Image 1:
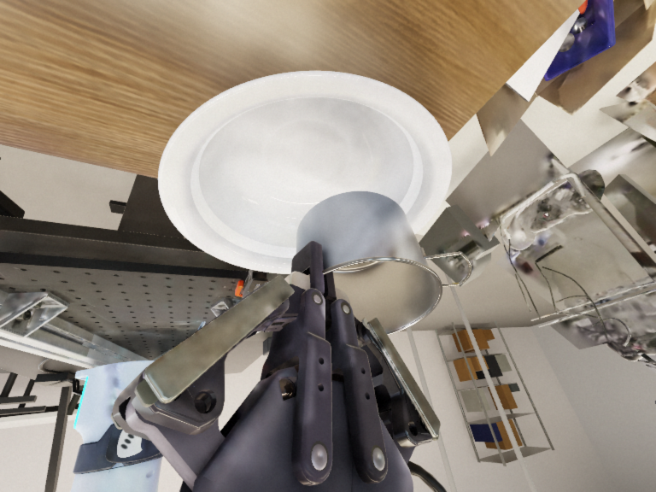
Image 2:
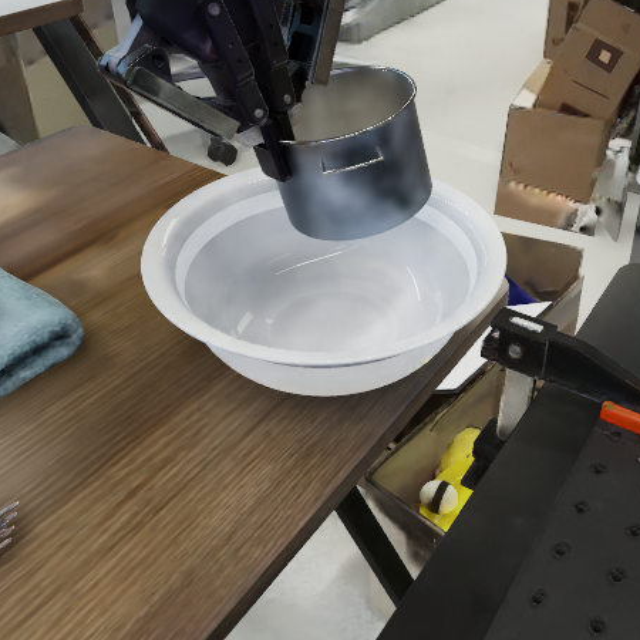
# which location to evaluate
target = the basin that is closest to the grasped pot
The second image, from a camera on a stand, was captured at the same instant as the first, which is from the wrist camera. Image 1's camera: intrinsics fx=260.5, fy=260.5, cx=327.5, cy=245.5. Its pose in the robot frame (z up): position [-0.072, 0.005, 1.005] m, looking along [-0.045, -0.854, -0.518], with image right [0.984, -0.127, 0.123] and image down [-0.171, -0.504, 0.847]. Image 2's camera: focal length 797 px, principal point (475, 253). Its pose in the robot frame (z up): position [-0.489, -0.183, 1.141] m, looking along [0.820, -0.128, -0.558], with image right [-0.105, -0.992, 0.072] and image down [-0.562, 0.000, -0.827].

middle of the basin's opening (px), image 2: (333, 245)
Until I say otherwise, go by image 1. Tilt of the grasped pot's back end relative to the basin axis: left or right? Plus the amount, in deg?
left, 1°
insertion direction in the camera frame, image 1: [-0.12, -0.85, 0.52]
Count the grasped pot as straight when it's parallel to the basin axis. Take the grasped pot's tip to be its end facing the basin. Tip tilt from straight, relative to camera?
13° away from the camera.
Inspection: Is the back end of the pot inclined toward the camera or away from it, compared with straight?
The back end is inclined 13° toward the camera.
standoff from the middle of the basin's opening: 1.44 cm
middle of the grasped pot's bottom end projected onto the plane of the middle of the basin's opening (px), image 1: (349, 222)
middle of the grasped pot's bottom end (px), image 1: (351, 236)
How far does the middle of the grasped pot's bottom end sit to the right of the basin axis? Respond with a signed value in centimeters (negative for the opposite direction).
3.00
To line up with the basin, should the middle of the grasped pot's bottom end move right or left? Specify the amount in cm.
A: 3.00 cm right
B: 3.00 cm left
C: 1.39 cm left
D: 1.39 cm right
B
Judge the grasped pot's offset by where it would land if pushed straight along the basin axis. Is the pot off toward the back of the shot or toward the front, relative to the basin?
Toward the back
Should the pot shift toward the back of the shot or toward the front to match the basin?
Toward the front
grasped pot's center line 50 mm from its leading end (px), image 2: (340, 126)
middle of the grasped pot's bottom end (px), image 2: (360, 199)
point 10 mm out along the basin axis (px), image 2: (333, 230)
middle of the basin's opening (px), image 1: (311, 217)
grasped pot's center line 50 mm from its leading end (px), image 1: (362, 287)
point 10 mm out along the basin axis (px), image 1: (312, 227)
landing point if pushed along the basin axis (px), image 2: (361, 218)
